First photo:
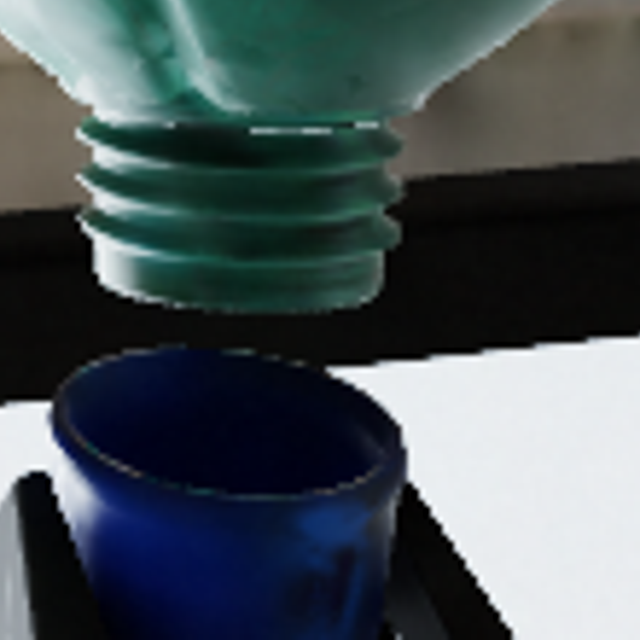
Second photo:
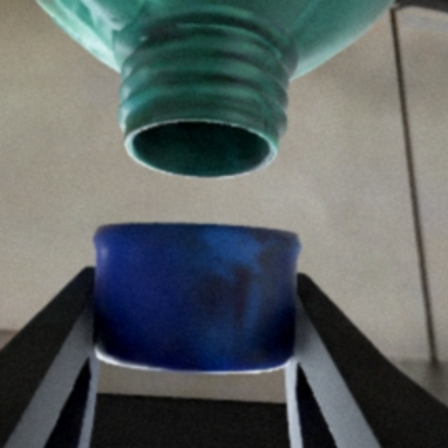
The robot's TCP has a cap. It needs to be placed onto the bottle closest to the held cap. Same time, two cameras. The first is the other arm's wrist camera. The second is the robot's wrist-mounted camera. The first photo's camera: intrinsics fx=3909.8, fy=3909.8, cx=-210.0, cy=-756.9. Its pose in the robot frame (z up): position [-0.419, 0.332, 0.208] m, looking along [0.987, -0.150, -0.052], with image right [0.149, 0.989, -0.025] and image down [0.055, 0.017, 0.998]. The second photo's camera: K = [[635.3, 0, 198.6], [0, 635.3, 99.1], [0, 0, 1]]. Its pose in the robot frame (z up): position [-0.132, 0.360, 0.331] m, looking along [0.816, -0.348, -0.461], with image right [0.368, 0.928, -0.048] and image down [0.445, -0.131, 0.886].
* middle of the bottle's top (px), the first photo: [238, 282]
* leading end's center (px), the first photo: [227, 421]
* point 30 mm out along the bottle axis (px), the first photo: [232, 599]
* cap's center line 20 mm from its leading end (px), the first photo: [212, 615]
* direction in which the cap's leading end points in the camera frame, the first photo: [0.06, -0.99, -0.14]
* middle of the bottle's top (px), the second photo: [200, 151]
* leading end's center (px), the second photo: [197, 232]
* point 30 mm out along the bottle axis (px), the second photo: [191, 330]
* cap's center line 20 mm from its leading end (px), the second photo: [193, 358]
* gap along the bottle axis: 14 mm
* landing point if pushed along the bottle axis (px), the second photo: [201, 156]
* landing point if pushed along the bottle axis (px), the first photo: [230, 276]
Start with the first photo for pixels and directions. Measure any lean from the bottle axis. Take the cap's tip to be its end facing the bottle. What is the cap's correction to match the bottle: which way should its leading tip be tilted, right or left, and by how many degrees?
Left, 3 degrees
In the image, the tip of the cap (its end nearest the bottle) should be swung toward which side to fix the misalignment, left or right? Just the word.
left
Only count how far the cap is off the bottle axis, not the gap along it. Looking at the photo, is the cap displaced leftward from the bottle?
Yes
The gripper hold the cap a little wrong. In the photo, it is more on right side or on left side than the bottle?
Left side
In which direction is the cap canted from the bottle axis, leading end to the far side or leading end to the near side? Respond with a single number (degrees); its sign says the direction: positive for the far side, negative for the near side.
-11
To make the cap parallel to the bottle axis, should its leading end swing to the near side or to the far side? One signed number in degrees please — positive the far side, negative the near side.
+11
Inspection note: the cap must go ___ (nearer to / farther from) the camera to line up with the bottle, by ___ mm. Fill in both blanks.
Nearer to, 2 mm
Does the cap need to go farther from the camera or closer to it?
Closer to the camera, by 2 mm.
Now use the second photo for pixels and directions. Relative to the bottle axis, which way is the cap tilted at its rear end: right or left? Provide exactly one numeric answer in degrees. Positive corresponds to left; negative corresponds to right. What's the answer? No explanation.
-1
